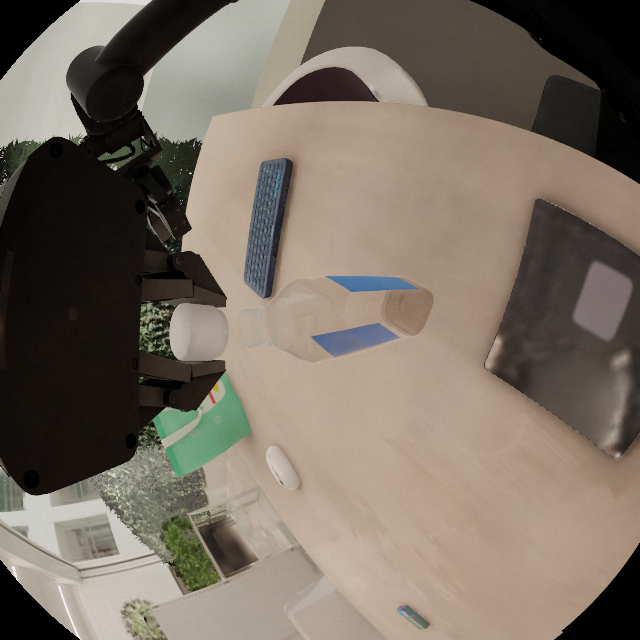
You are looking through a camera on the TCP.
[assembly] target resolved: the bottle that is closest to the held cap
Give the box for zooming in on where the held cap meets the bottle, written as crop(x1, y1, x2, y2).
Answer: crop(120, 240, 280, 400)
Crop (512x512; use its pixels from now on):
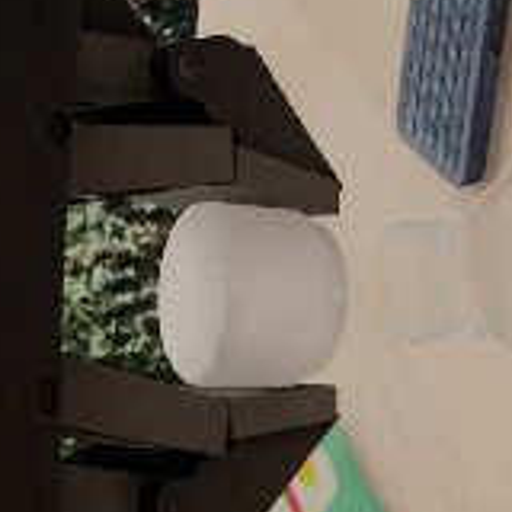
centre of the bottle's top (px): [405, 283]
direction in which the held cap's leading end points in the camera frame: [0.60, 0.07, 0.80]

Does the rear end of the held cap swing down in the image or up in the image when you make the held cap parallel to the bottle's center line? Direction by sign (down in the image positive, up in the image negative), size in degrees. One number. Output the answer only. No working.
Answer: 9

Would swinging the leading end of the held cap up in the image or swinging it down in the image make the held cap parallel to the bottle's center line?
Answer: up
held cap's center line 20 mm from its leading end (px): [211, 293]

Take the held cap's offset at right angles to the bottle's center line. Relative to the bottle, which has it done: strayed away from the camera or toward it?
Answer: toward

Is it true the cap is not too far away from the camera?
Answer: Yes

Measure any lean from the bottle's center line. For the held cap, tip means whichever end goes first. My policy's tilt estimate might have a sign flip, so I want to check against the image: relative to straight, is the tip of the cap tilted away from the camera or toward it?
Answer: The tip is tilted away from the camera.

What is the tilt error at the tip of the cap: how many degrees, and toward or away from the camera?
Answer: 14° away from the camera
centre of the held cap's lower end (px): [306, 298]
